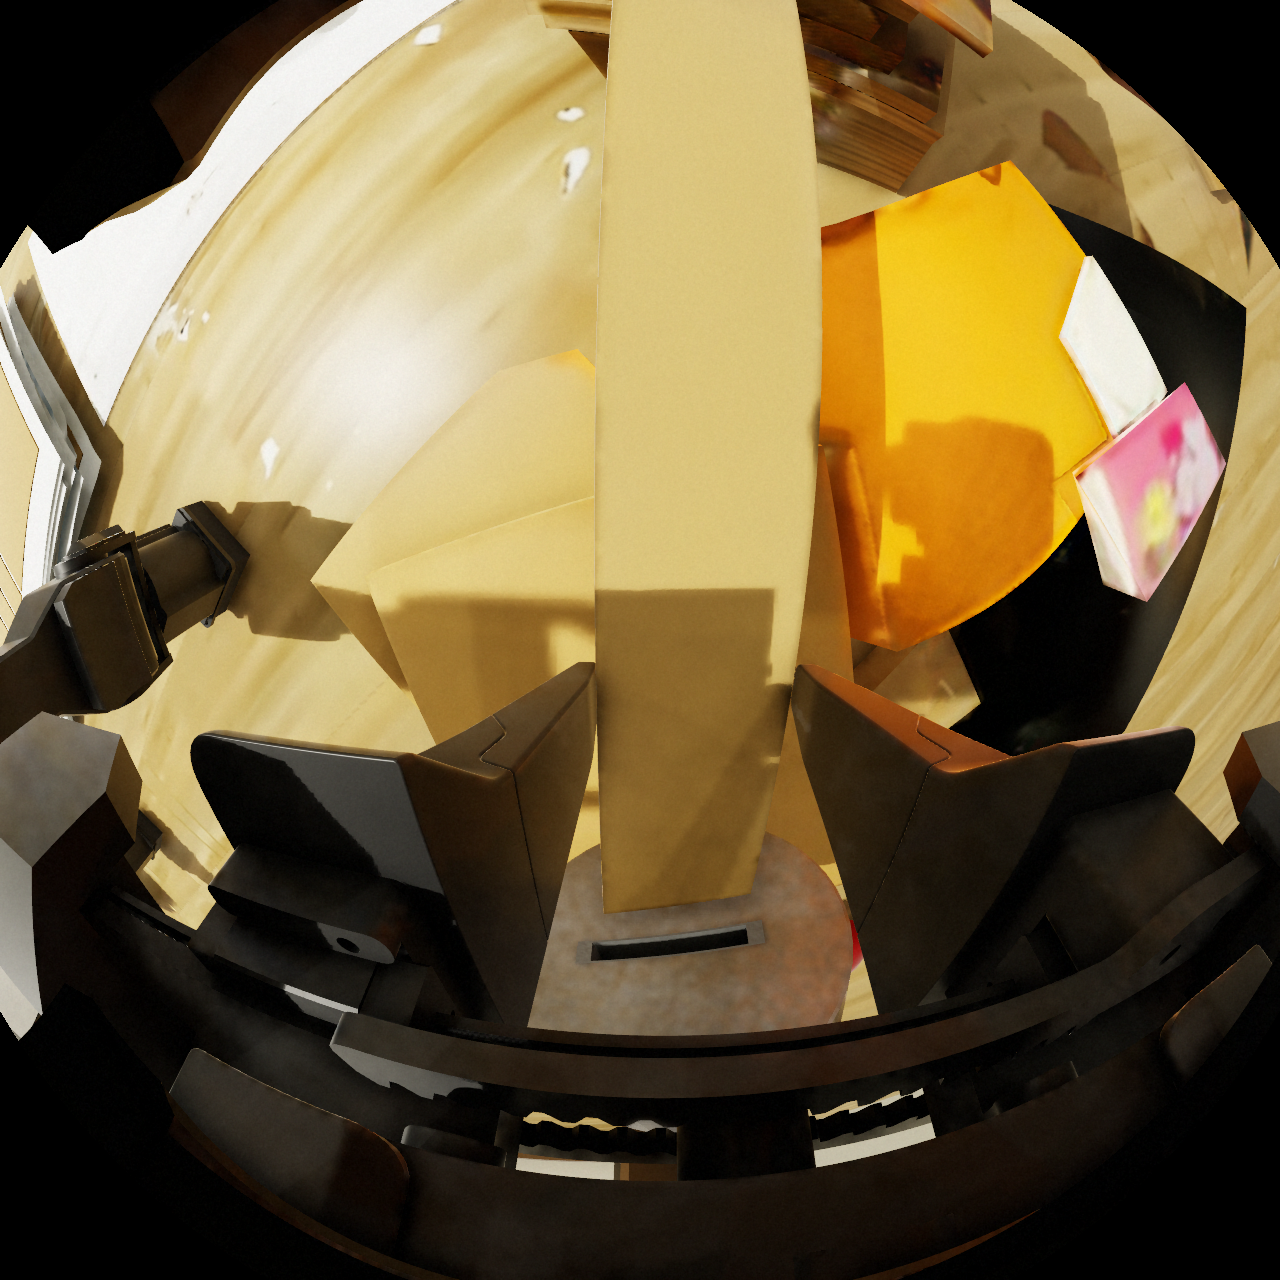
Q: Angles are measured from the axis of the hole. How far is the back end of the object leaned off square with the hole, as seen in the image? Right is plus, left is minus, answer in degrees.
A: 15°
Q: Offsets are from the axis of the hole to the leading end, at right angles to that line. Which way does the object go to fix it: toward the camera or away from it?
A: Toward the camera, 4 mm.
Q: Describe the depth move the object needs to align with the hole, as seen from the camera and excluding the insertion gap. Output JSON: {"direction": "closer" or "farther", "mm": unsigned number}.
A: {"direction": "closer", "mm": 4}
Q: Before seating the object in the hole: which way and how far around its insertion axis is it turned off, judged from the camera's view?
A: counterclockwise 10°
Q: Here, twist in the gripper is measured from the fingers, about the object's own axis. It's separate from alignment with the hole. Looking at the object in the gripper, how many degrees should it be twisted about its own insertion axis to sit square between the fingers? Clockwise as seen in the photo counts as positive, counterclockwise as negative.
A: 10°
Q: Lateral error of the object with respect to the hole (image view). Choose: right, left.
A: Right
